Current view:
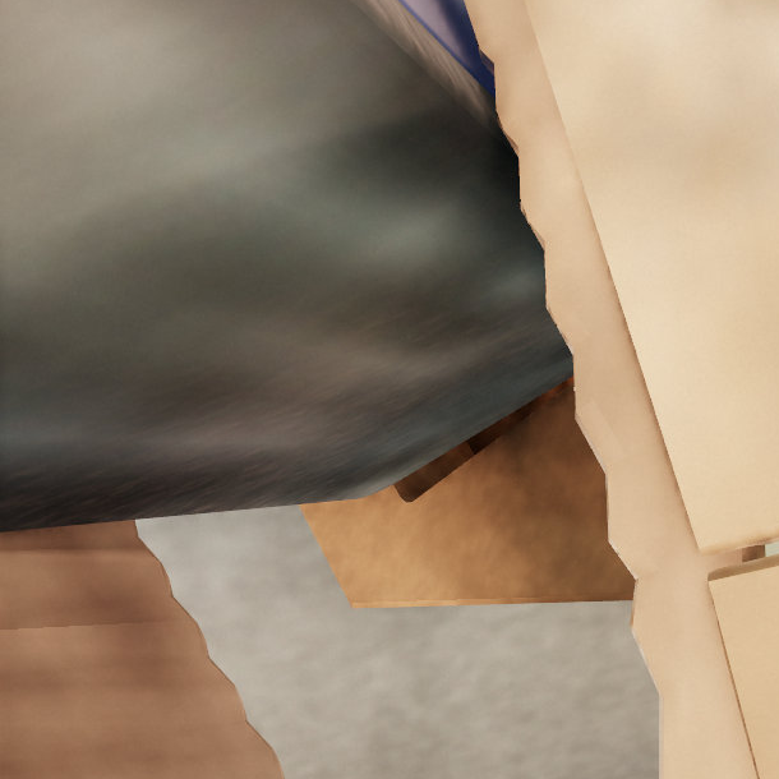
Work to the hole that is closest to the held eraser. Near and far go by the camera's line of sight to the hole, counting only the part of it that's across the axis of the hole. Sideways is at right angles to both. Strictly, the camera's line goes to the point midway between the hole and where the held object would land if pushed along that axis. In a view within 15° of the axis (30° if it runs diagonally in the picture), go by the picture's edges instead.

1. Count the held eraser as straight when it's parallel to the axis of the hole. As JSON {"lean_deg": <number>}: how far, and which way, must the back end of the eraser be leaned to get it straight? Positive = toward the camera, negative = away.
{"lean_deg": -3.1}

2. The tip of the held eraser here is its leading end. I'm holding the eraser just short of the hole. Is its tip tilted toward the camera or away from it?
Away from the camera.

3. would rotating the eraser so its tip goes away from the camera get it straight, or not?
no

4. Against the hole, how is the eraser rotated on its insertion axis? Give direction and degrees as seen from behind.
Clockwise 5.6°

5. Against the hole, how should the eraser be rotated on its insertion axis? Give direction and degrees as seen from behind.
Anticlockwise 5.6°

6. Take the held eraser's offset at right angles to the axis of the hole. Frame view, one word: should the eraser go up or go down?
up

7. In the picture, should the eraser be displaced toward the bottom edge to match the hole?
No

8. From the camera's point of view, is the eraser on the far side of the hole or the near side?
The near side

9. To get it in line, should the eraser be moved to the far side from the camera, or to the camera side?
To the far side from the camera, 1.6 mm.
